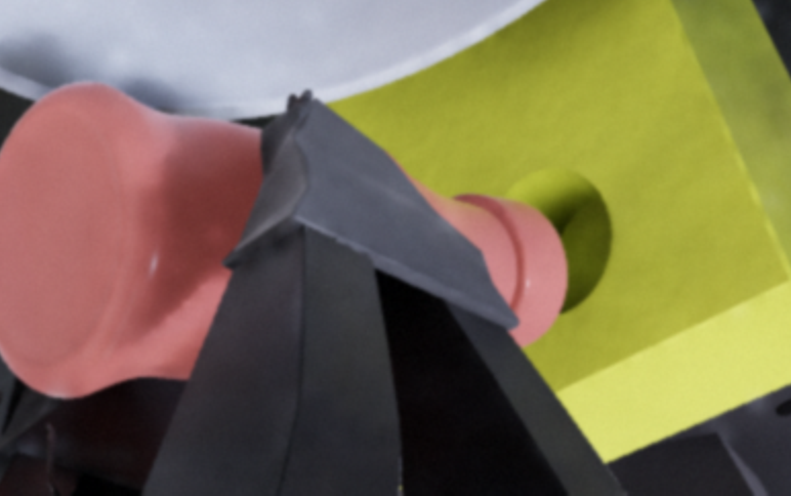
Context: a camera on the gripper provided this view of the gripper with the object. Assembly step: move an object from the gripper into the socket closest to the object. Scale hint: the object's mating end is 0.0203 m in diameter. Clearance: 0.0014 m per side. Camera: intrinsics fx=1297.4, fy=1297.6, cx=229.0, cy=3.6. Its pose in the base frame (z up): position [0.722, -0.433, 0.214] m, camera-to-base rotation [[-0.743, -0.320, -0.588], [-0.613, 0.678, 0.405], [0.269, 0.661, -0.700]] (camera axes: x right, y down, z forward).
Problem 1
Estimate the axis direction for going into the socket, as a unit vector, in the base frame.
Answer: [-1.00, 0.00, 0.00]
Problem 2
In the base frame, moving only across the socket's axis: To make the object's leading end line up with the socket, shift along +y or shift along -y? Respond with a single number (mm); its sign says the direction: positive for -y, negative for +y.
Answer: -2.1
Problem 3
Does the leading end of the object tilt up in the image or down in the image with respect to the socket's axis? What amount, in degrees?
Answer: 8 degrees up
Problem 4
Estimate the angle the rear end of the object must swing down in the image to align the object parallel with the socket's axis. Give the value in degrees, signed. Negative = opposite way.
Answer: -8
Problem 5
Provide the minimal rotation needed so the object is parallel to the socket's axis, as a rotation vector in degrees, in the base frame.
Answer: [0, 6, -5]
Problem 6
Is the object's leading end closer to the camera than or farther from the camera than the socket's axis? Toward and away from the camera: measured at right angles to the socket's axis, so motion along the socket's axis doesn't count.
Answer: closer
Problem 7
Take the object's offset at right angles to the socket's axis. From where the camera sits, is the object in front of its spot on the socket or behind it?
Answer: in front
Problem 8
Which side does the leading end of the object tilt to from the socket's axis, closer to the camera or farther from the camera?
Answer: farther
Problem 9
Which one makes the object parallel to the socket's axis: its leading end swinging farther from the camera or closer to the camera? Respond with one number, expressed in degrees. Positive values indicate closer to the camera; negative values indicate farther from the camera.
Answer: +2
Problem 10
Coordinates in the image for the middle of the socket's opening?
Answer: [546, 241]
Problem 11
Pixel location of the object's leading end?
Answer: [510, 273]
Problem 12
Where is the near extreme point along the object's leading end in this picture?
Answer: [570, 294]
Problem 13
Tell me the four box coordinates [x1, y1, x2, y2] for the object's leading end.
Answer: [453, 199, 572, 349]
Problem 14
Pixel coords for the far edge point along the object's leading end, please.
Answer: [455, 254]
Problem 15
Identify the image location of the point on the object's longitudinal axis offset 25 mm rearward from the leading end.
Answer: [385, 262]
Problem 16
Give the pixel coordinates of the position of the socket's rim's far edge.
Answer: [490, 223]
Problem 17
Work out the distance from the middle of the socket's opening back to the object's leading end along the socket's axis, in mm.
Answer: 20.1
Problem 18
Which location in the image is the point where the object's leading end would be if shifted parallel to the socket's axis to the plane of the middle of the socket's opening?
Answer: [594, 300]
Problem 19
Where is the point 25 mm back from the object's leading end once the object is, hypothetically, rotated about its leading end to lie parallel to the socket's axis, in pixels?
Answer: [388, 234]
